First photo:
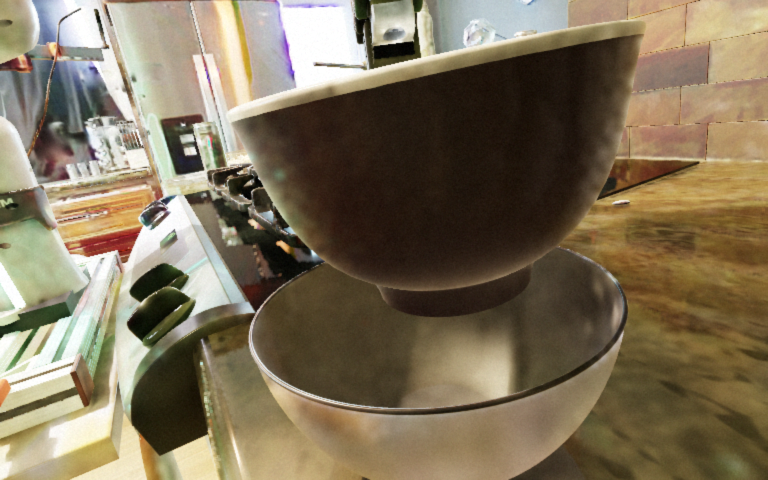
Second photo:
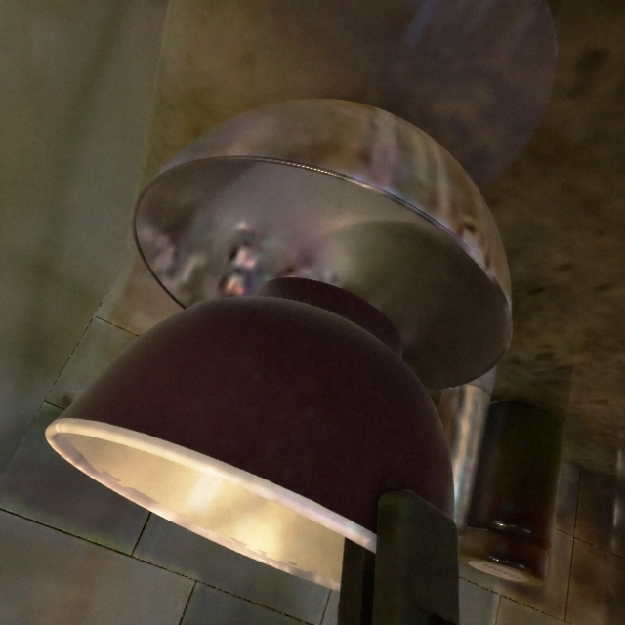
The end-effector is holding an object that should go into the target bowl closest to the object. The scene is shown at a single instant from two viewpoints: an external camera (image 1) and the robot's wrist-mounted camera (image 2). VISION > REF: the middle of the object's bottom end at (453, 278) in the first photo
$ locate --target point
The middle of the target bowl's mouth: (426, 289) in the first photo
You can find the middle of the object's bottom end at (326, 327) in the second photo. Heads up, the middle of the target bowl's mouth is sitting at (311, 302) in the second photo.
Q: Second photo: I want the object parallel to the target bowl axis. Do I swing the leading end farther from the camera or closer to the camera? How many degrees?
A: 1° closer
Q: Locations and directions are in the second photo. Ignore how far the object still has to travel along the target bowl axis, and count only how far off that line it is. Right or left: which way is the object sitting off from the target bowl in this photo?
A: right
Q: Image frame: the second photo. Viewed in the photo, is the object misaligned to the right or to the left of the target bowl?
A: Right
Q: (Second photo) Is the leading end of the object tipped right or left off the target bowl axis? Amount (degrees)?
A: 3° right
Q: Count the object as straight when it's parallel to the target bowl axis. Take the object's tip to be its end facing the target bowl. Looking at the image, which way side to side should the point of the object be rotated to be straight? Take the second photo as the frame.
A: Left
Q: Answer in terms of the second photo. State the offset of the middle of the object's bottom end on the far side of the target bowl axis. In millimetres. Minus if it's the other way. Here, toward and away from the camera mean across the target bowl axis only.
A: 7
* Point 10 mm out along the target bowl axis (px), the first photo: (423, 263)
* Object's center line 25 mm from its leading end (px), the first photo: (442, 210)
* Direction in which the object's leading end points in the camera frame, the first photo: [0.19, 0.93, 0.31]
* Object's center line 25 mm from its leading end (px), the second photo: (298, 393)
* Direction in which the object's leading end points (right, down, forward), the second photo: [0.35, -0.80, 0.48]
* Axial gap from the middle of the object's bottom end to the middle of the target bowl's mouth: 3 mm
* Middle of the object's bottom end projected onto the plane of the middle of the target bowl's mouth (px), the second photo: (329, 319)
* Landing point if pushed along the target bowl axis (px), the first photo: (454, 286)
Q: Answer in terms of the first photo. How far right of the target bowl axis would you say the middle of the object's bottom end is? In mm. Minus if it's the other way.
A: 10
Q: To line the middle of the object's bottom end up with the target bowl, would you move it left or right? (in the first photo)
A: Left
